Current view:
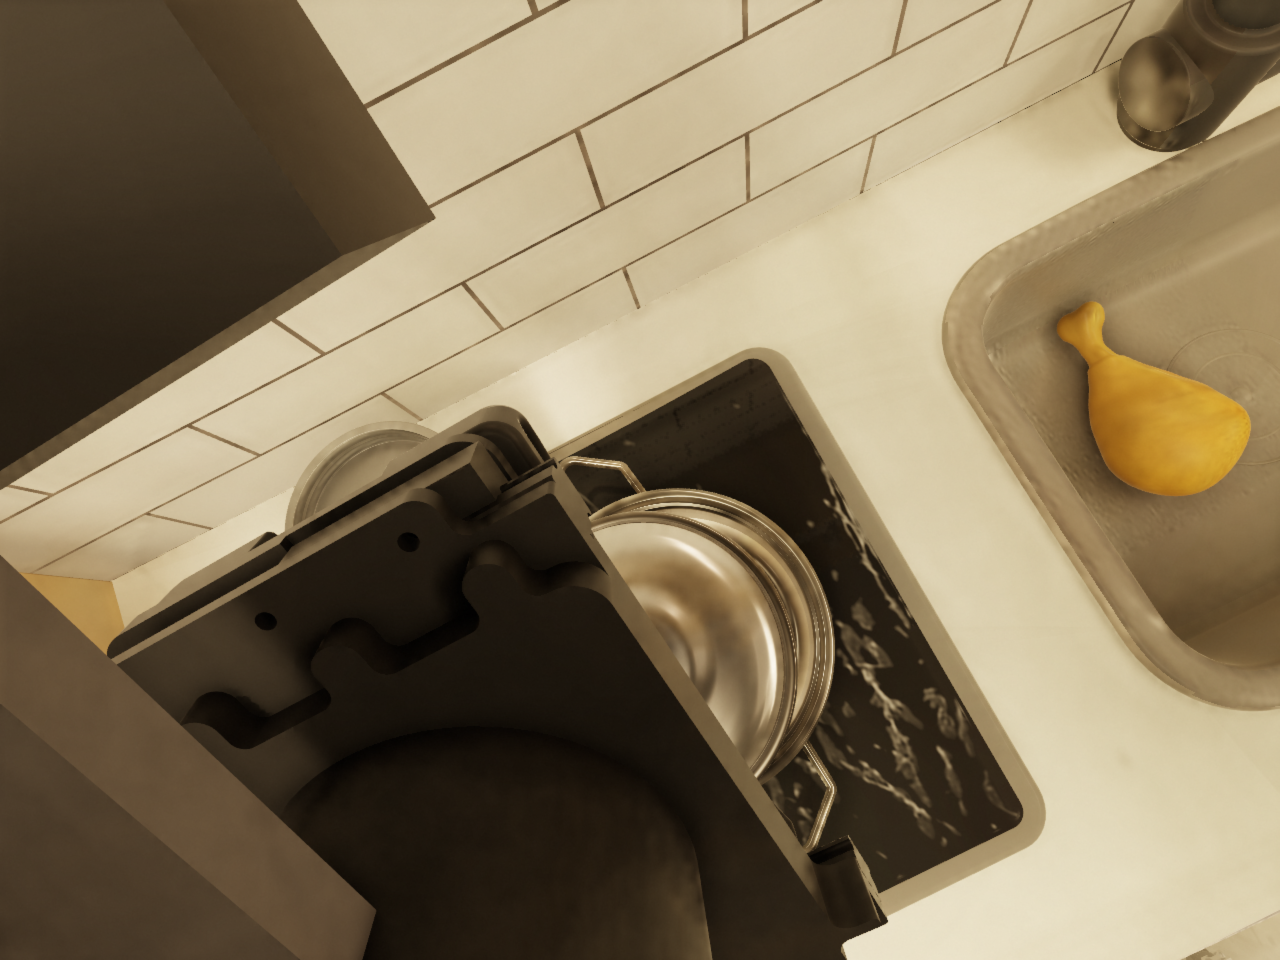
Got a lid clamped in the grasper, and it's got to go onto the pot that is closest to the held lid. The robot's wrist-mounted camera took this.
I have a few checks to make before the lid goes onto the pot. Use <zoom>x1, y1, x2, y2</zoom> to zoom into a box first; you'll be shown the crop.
<zoom>340, 230, 1070, 960</zoom>
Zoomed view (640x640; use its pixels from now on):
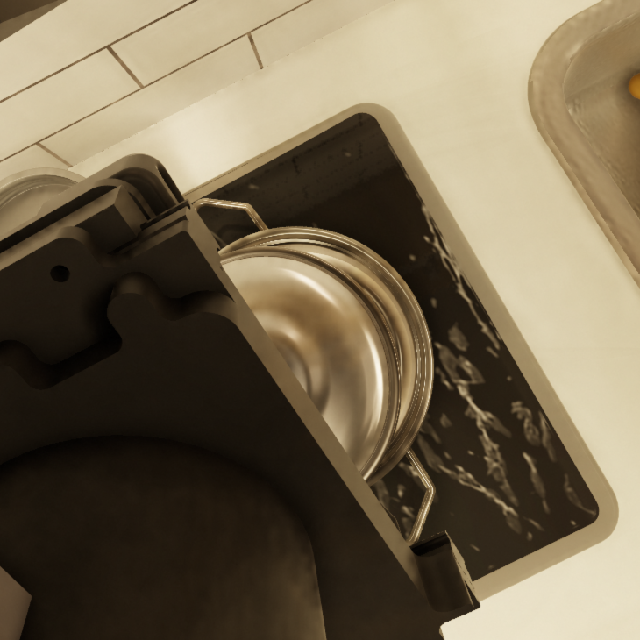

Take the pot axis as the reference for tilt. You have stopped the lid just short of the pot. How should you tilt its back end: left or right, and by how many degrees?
Right, 6°

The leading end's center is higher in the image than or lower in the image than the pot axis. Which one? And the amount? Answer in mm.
7 mm lower

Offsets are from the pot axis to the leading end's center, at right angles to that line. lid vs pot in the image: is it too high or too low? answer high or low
low
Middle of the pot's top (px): (293, 360)
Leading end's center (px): (264, 380)
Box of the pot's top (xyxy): [160, 226, 434, 506]
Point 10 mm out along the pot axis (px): (290, 360)
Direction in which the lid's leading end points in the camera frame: [0.25, 0.17, 0.95]

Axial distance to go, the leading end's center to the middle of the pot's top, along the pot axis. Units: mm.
Unclear from nearly end-on: probably 0 to 21 mm. A look from the side would settle it.
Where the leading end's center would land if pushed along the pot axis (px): (271, 379)
